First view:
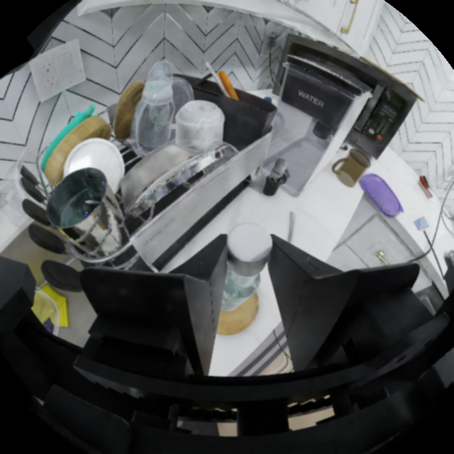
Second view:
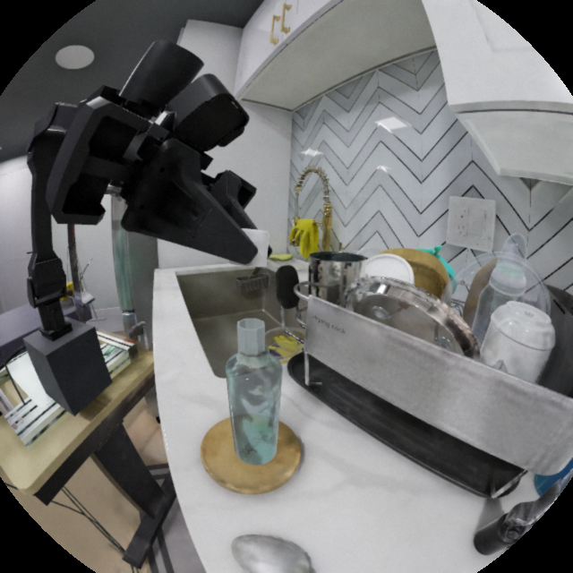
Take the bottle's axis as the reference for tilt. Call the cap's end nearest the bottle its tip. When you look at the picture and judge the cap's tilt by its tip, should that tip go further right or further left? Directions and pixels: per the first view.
The tip should go further left.
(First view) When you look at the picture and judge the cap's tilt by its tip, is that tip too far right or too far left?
The tip is too far right.
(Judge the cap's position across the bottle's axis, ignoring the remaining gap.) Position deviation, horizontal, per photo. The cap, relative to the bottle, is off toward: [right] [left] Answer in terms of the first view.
Left
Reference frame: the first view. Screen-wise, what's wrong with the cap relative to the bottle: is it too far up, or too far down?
It's too far down on the screen.
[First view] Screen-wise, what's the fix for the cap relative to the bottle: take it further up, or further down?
Take it further up on the screen.
